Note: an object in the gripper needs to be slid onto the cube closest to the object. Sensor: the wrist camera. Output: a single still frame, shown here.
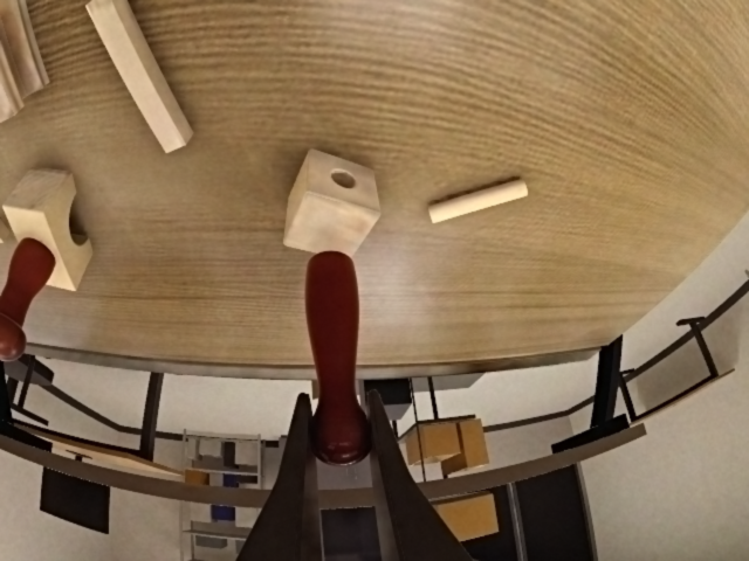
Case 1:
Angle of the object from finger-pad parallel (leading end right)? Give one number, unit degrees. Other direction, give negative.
-1
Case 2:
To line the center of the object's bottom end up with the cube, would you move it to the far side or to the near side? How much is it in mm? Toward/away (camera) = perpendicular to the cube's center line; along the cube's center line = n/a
near side, 7.6 mm
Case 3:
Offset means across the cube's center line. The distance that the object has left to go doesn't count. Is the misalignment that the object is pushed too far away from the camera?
Yes
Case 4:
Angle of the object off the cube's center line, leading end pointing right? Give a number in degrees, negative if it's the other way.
-1
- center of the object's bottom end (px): (330, 265)
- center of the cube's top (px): (330, 231)
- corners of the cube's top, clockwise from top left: (306, 192), (382, 215), (349, 263), (282, 246)
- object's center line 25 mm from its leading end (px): (332, 323)
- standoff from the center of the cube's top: 10.5 mm
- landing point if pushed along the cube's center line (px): (330, 244)
